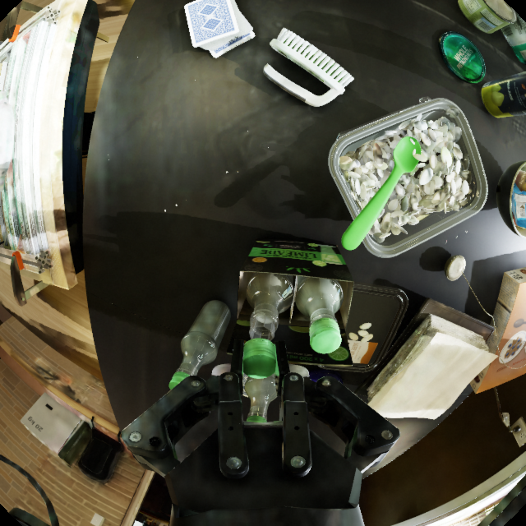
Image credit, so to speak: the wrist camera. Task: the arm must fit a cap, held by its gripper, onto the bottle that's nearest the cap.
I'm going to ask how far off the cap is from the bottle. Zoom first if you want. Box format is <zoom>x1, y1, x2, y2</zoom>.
<zoom>220, 300, 320, 400</zoom>
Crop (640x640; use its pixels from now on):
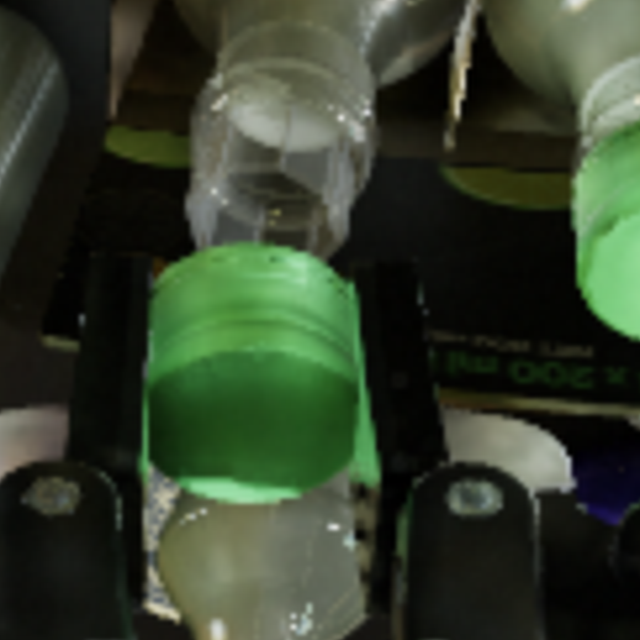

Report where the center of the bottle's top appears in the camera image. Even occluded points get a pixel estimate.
(265, 223)

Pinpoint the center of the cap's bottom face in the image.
(247, 323)

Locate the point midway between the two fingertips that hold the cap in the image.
(246, 318)

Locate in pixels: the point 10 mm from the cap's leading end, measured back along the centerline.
(250, 383)

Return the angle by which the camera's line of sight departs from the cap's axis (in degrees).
43

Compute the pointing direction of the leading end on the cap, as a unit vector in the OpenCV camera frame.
[-0.04, -0.39, 0.92]

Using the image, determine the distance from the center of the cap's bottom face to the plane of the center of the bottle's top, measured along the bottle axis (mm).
18.8

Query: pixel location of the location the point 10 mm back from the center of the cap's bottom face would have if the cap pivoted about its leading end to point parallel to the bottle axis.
(235, 382)

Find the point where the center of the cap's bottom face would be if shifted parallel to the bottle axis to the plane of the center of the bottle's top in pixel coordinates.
(268, 223)

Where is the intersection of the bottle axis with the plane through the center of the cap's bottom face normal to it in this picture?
(244, 323)

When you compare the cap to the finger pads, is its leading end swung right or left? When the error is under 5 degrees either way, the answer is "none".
none

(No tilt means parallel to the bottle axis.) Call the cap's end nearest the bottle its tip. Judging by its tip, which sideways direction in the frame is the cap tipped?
Left

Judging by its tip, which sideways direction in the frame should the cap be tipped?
Right
